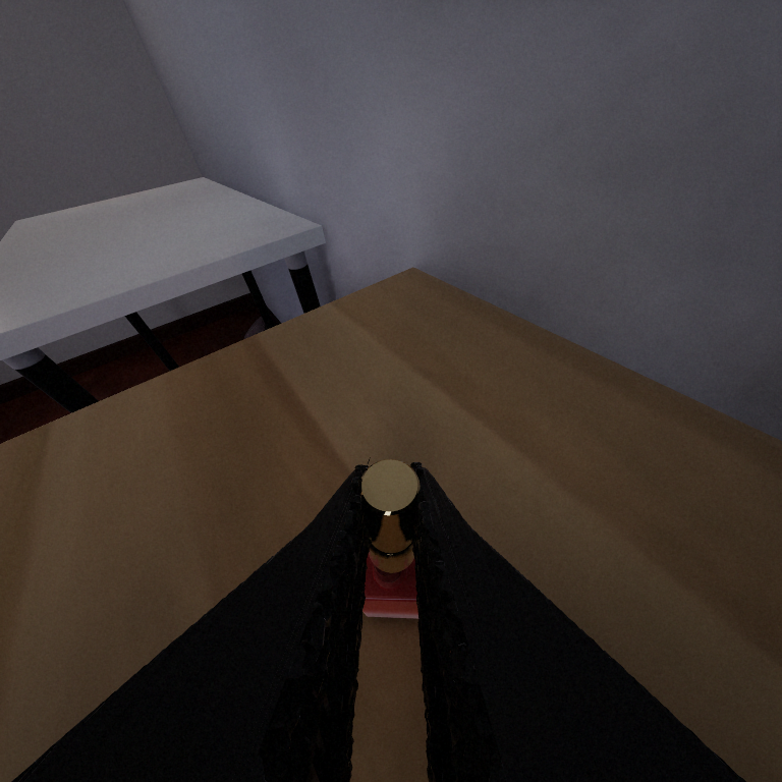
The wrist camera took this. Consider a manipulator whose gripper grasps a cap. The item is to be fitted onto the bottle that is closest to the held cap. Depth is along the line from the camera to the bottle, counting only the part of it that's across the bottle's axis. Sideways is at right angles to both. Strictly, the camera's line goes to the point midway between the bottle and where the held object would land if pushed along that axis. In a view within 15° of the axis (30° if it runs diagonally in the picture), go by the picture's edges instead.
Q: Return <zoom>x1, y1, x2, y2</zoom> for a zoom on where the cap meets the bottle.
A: <zoom>340, 490, 460, 610</zoom>
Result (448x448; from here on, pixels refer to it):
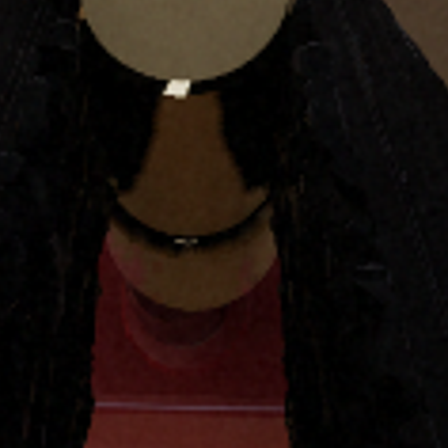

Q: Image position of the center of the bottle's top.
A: [174, 268]

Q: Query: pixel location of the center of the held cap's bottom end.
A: [194, 206]

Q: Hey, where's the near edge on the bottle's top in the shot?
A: [191, 320]

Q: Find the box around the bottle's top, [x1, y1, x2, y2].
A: [126, 216, 222, 322]

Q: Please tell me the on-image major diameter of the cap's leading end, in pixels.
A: 196 px

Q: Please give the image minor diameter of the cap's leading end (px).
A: 183 px

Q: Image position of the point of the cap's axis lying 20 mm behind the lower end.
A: [190, 120]

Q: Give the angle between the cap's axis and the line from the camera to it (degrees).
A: 18.1°

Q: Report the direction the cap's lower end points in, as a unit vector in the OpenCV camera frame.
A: [0.02, 0.70, 0.71]

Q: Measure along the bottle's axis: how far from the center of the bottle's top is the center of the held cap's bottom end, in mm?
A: 18.7 mm

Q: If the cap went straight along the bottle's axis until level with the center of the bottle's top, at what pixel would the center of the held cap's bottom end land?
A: [212, 268]

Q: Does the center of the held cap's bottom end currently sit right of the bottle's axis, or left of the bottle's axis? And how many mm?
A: right, 3.7 mm

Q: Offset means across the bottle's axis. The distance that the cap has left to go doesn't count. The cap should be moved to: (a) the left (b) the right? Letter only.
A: a

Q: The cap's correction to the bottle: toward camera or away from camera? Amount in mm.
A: Away from camera, 1.5 mm.

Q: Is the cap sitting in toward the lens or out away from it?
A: in

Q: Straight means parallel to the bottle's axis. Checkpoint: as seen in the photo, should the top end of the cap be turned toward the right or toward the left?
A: left

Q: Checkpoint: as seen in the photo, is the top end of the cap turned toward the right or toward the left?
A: right

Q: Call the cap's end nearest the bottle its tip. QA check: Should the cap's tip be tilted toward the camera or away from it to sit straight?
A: The tip should be tilted 1.9° toward the camera.

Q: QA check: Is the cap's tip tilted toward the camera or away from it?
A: The tip is tilted 1.9° away from the camera.

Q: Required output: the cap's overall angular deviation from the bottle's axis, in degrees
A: 5.2°
